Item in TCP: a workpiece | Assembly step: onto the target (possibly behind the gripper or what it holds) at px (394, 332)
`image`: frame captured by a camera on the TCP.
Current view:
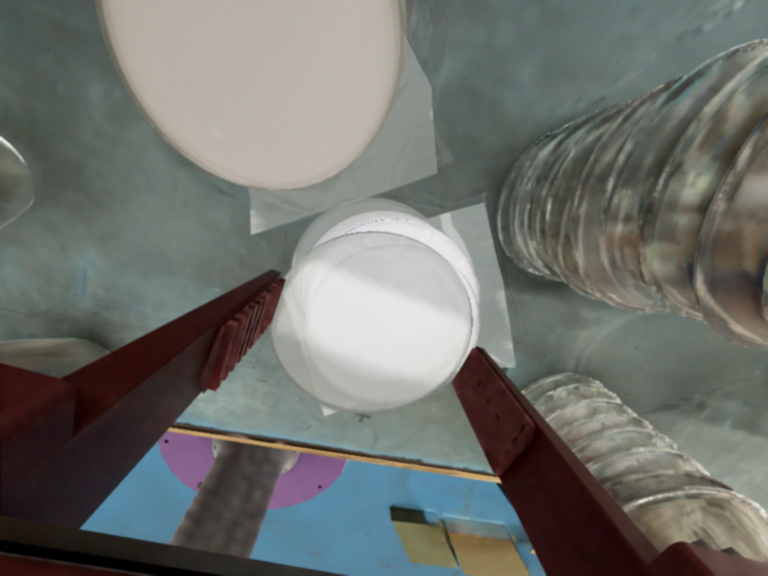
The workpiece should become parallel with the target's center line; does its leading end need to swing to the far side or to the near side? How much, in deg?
0.2° to the far side
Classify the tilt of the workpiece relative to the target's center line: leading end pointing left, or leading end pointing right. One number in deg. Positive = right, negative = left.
0.9
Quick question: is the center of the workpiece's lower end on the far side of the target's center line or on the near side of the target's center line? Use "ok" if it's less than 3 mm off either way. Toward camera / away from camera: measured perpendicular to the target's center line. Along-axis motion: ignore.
Near side
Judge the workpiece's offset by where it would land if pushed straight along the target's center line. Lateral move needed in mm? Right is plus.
9.6 mm
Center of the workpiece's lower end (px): (372, 331)
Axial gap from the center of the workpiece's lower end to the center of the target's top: 9.9 mm
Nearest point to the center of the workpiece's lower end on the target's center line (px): (396, 342)
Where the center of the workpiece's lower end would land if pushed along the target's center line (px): (372, 321)
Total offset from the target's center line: 12.1 mm
